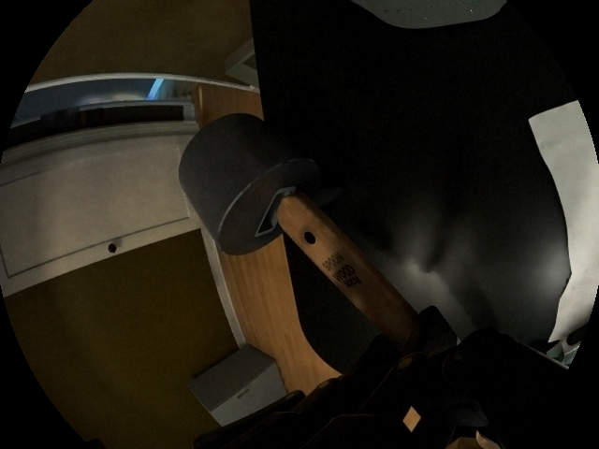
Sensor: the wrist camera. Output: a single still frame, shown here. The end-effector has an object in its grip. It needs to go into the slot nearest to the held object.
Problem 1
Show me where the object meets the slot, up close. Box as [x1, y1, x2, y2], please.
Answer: [180, 80, 400, 300]
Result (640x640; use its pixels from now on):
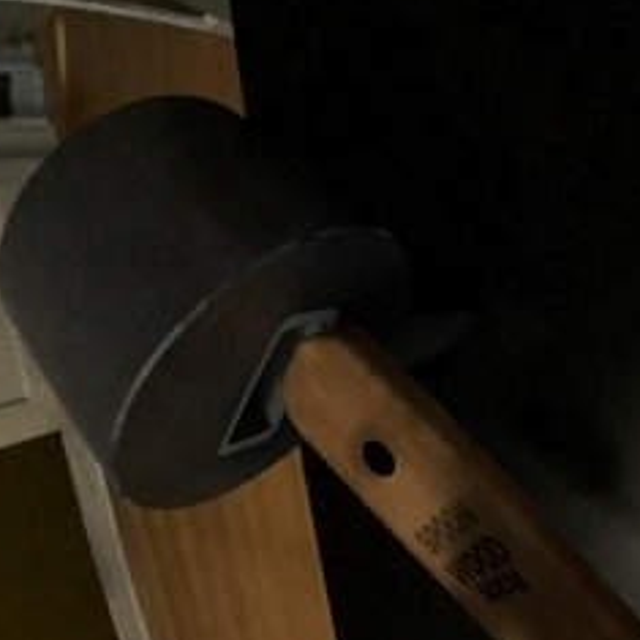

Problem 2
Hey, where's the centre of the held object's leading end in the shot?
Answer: (301, 352)

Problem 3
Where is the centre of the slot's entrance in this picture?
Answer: (275, 385)

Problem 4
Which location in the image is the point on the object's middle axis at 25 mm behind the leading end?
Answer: (409, 468)

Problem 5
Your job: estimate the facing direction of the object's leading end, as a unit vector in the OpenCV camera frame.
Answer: [-0.66, -0.72, 0.21]

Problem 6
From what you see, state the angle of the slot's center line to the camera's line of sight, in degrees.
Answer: 65

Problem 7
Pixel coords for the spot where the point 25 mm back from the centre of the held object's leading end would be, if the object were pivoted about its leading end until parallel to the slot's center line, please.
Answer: (409, 465)

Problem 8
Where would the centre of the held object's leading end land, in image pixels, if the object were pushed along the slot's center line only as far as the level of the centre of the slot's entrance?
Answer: (298, 349)

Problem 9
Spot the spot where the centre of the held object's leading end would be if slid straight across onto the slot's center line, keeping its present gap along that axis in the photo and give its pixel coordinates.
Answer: (278, 388)

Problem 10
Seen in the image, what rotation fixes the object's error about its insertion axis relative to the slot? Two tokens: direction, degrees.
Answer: clockwise 12

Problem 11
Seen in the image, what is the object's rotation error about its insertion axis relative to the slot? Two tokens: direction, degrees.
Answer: anticlockwise 12

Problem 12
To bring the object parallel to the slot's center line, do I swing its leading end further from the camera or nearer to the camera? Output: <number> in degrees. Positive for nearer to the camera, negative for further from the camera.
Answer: -6

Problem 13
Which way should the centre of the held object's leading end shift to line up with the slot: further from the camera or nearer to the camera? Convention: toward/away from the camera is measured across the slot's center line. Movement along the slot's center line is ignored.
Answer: Further
